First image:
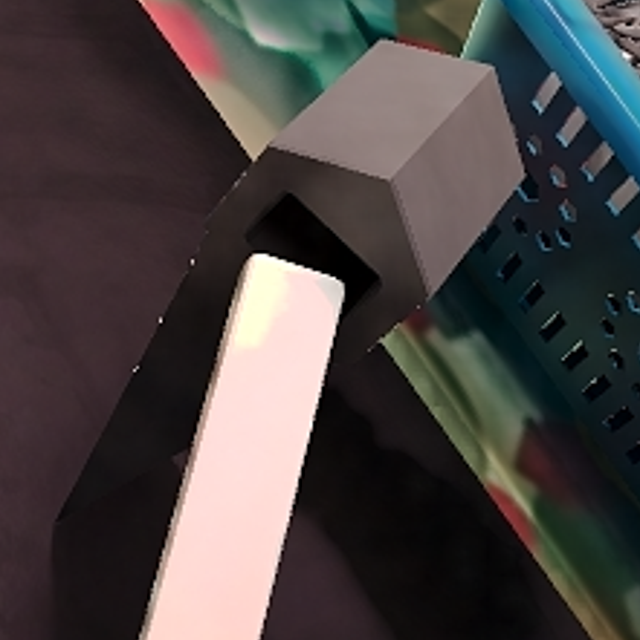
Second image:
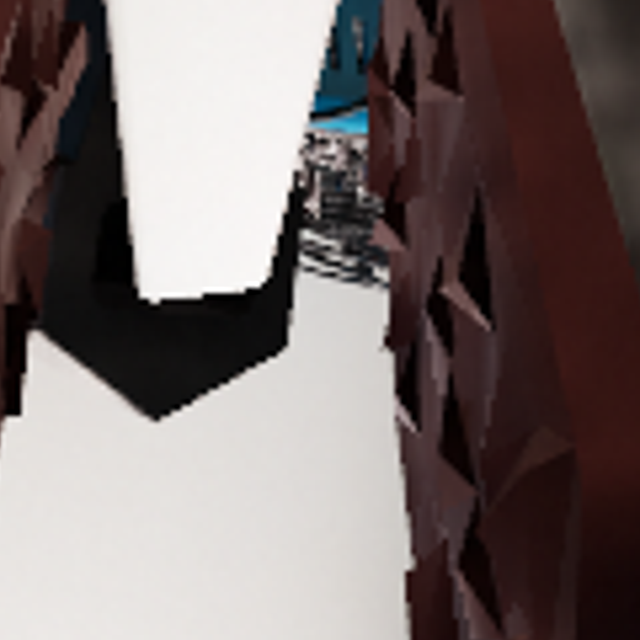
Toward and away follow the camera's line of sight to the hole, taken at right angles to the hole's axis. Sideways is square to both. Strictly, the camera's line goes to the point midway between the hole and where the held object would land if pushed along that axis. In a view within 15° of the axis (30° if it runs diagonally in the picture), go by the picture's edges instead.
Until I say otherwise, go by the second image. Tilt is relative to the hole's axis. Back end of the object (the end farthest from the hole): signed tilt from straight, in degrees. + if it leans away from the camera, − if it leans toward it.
-28°

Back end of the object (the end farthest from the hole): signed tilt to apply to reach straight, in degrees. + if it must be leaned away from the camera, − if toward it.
28°

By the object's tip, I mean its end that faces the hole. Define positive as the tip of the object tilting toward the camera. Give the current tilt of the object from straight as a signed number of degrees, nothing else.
-28

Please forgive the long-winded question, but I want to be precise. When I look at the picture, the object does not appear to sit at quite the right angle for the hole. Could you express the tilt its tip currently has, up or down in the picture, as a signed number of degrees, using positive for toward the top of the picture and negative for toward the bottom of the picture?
-9°

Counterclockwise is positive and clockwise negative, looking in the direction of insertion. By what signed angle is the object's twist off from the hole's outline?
+11°

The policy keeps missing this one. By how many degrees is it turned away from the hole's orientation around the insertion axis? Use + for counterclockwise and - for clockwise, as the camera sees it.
11°

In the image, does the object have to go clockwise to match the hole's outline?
Yes.
